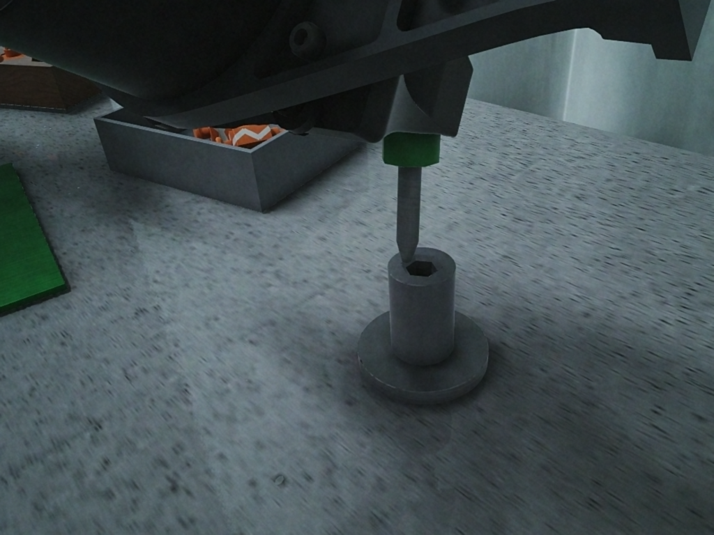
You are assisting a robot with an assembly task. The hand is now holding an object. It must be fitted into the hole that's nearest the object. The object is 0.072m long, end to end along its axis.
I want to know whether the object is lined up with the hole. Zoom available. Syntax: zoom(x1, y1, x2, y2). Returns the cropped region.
zoom(340, 190, 480, 330)
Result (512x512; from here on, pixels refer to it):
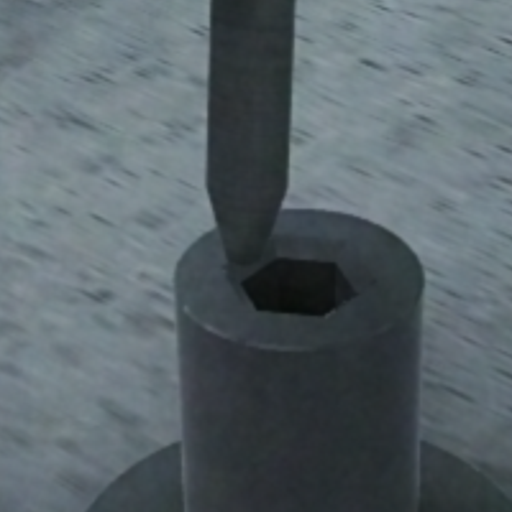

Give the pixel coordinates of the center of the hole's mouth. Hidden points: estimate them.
(298, 274)

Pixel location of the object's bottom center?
(244, 261)

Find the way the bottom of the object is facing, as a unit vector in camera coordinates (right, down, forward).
[0.00, 0.92, 0.39]

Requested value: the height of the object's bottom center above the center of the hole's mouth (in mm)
3.5 mm

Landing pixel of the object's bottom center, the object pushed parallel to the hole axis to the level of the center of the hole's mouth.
(245, 294)

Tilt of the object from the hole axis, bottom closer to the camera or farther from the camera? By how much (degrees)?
Closer, 12.1 deg

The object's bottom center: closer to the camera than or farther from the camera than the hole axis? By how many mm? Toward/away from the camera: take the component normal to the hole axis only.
Closer, 2.8 mm

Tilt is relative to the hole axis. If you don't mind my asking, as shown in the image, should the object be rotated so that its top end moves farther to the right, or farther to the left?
Its top end should move 3.1° farther to the left.

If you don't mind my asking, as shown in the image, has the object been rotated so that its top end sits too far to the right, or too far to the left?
Its top end sits 3.1° too far to the right.

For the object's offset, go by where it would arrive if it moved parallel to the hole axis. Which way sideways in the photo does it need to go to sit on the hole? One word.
right

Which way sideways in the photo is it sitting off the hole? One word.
left
